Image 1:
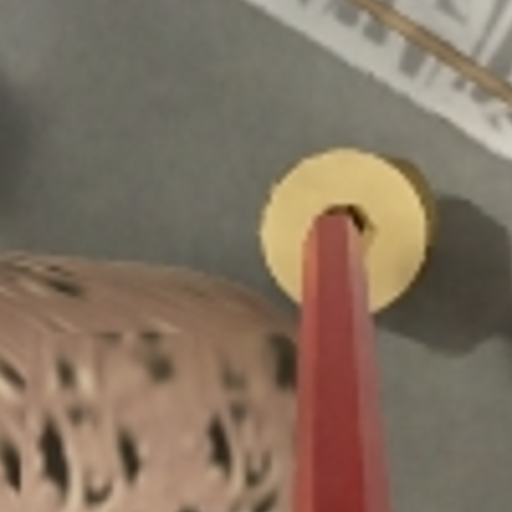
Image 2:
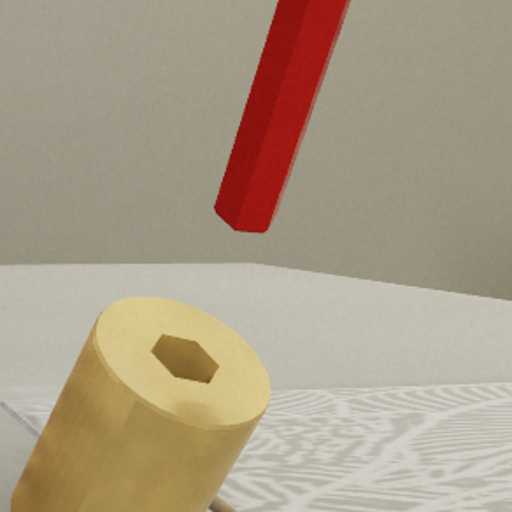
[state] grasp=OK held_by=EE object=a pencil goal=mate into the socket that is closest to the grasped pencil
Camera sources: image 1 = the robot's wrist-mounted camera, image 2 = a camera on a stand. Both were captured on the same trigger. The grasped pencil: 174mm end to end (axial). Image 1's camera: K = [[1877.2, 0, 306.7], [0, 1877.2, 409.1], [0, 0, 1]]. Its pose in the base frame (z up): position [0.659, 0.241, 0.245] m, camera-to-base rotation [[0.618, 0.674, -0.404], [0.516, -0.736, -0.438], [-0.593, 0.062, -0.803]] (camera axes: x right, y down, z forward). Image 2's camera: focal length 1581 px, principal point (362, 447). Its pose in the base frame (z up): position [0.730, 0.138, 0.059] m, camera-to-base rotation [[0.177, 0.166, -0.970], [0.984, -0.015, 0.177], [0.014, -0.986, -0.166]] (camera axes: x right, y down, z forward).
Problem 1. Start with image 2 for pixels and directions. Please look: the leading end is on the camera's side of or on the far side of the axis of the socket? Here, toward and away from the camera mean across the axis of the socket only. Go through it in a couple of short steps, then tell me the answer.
Leading end at (243, 216), socket at (185, 358)
Gap along the axis ≈ 19.6 mm
Pushed straight in, it lands at (175, 344)
Its miss has a component of 8.0 px away from the camera
Scale that way ≈ 4.75 px/mm
Offset = 8.0 / 4.75 = 1.7 mm
Answer: far side
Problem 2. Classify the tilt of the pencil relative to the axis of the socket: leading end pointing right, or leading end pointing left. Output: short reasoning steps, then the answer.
Leading end at (243, 216)
20 mm back along its center line: (293, 65)
If it were straight, that would be at (322, 67)
The difference has a component of 26.5 px left
At about 9.74 px/mm, that's 26.5 / 9.74 = 2.7 mm
Its rear end leans asin(2.7 / 20) = 8° that way, so its leading end points right
Answer: right
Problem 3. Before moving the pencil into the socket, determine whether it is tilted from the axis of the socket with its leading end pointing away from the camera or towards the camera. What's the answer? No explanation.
away
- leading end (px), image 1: (333, 237)
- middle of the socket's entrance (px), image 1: (344, 234)
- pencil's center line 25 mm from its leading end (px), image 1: (334, 284)
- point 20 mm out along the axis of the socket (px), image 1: (352, 239)
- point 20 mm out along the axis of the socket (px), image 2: (255, 227)
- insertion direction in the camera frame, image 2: [-0.45, 0.70, 0.56]
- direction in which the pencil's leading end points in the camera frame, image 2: [-0.31, 0.68, 0.66]
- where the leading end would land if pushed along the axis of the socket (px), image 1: (326, 232)
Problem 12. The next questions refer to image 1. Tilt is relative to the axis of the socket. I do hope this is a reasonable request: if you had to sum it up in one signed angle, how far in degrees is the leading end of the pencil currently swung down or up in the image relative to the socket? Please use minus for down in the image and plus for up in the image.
+10°
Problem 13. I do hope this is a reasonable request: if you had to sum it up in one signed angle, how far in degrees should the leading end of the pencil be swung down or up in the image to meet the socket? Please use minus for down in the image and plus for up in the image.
-10°
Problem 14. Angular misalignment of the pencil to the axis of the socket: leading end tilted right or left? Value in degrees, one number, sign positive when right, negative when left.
2
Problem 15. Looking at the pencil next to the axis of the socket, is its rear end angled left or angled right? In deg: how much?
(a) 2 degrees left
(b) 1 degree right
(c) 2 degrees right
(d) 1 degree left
a
